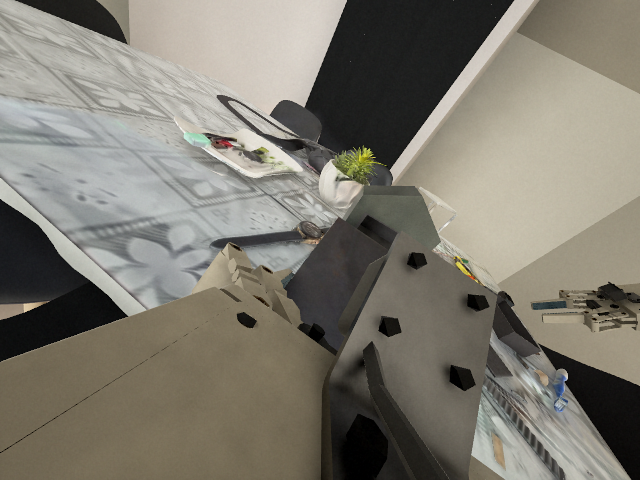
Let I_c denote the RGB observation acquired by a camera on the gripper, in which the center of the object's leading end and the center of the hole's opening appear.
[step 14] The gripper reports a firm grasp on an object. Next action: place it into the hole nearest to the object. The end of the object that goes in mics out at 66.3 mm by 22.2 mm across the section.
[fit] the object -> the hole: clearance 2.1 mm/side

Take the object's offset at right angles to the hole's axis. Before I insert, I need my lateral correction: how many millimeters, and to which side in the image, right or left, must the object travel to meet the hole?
29.1 mm, right
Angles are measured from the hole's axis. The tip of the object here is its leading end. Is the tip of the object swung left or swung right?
It's swung right.
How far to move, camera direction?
13.9 mm away from the camera.
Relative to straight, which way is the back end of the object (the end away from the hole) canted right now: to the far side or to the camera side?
Far side
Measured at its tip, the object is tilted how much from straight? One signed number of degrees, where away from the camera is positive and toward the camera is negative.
-6°
